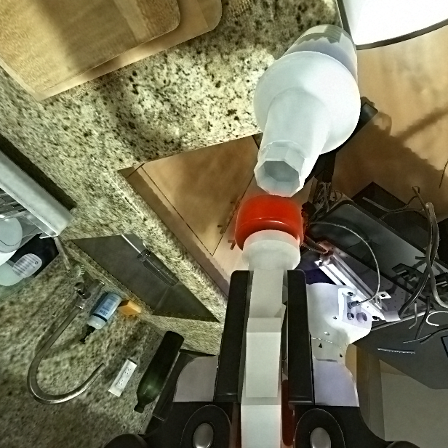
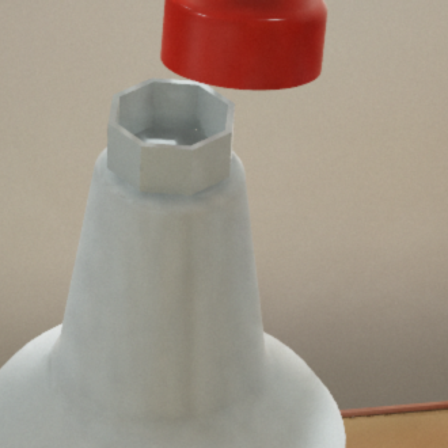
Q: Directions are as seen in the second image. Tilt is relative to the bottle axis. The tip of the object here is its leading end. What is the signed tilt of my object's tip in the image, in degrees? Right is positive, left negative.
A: -2°

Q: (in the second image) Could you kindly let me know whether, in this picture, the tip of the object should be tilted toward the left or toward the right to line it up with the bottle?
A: The tip should be tilted toward the right.

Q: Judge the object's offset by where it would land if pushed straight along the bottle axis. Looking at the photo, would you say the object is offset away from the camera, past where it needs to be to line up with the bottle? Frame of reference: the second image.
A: No

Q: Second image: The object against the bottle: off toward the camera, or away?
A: toward the camera

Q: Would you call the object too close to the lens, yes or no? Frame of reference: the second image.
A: Yes

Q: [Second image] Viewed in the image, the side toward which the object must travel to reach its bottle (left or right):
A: Left

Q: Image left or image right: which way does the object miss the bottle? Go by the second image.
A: Image right

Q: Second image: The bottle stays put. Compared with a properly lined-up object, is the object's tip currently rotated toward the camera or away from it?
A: The tip is rotated 14° toward the camera.

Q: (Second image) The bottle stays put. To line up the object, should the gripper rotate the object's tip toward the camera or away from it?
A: Rotate the tip 14° away from the camera.
